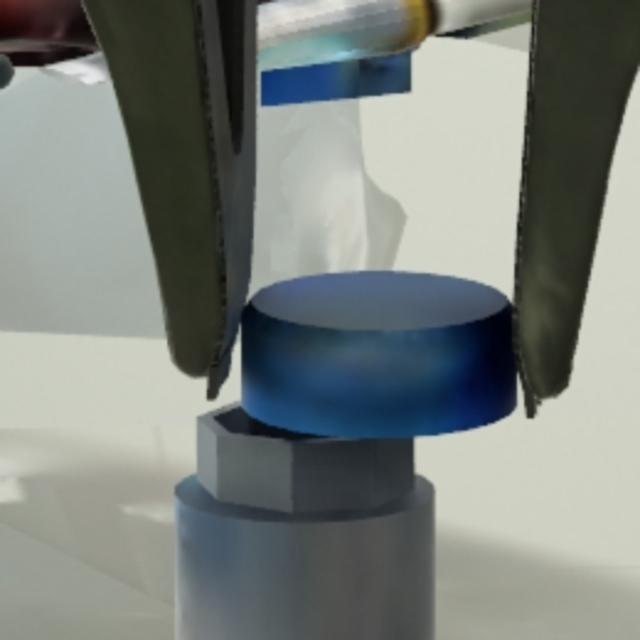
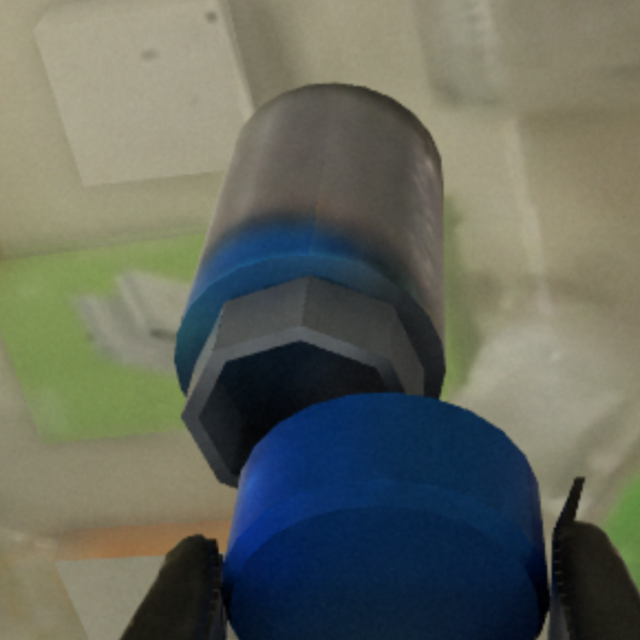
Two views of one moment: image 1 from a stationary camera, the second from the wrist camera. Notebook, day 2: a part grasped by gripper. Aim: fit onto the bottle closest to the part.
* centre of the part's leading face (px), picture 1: [379, 402]
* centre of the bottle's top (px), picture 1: [304, 417]
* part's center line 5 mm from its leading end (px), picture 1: [379, 350]
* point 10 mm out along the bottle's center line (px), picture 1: [304, 315]
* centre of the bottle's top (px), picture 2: [300, 423]
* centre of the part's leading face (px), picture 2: [388, 506]
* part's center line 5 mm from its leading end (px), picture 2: [386, 559]
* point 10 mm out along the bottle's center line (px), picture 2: [287, 522]
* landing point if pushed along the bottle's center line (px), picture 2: [389, 476]
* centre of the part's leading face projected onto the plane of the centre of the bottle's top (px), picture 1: [379, 434]
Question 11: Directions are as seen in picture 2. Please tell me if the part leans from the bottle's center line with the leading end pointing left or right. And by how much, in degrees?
0 deg
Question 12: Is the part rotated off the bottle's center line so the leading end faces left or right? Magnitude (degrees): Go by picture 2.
0 deg
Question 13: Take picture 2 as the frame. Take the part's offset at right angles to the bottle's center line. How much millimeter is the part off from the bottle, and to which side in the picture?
8 mm to the right
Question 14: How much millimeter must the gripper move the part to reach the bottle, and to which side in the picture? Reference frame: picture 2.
8 mm to the left
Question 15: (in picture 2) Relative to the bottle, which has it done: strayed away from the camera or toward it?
away
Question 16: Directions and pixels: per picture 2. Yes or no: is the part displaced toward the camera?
No
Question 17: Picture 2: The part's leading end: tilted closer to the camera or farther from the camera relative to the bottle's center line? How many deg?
1 deg closer
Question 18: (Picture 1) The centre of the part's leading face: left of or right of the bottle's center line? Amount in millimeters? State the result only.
7 mm right
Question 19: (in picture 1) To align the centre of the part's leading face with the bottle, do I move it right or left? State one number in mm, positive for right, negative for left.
-7
